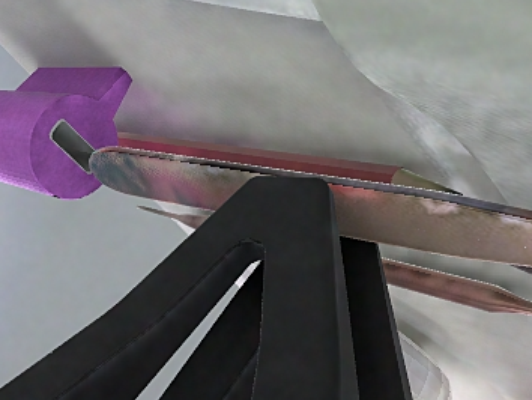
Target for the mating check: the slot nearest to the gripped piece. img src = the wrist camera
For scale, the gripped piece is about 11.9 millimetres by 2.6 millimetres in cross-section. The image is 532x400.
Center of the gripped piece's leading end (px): (92, 165)
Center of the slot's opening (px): (76, 147)
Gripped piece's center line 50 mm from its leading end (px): (270, 195)
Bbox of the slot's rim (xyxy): [49, 119, 101, 174]
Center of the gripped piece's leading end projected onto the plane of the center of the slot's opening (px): (86, 164)
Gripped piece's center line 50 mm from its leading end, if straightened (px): (250, 197)
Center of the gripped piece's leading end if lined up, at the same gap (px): (81, 148)
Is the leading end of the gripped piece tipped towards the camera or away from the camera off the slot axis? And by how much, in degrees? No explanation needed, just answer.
Towards, 7°
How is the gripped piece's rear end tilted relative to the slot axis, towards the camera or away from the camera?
Away
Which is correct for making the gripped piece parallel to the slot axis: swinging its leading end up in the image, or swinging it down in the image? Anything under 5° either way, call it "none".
none
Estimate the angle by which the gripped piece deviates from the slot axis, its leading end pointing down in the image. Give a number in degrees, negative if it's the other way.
1
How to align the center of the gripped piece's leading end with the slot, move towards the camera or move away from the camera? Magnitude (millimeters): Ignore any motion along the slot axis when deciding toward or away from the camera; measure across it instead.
Towards, 4 mm
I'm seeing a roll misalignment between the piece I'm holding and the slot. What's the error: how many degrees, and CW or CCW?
23° CW
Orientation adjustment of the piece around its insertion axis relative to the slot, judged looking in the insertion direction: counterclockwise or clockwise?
counterclockwise
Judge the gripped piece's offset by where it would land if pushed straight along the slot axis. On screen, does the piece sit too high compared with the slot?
No
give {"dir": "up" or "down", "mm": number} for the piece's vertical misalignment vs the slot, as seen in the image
{"dir": "down", "mm": 4}
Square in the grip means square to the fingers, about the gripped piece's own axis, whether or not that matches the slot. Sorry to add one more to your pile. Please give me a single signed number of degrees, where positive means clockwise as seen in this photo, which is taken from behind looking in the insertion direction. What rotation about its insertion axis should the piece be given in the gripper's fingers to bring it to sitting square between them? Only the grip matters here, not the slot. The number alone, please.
-21
